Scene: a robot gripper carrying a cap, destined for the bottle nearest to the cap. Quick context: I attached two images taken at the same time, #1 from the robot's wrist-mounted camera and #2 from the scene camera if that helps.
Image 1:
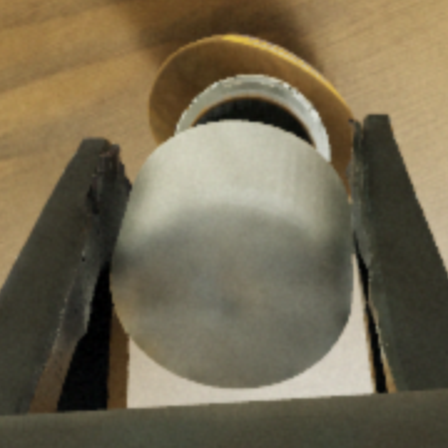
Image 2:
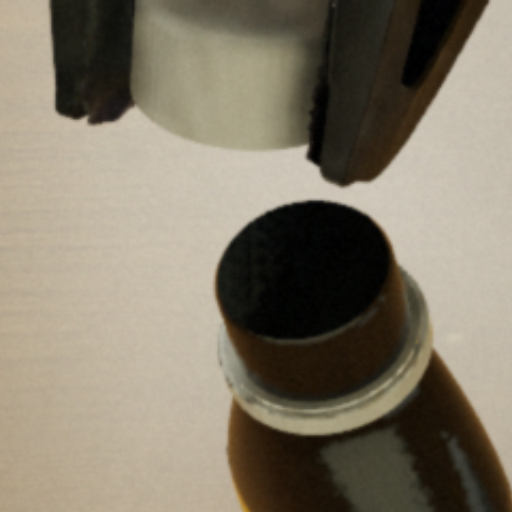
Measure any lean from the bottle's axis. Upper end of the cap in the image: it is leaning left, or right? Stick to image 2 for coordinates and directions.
right

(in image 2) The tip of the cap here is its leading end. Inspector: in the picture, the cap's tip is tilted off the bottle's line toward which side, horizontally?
Left

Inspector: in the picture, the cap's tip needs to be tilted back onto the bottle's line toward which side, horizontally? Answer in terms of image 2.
Right

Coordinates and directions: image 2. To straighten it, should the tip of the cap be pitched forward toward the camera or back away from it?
The tip should be pitched back away from the camera.
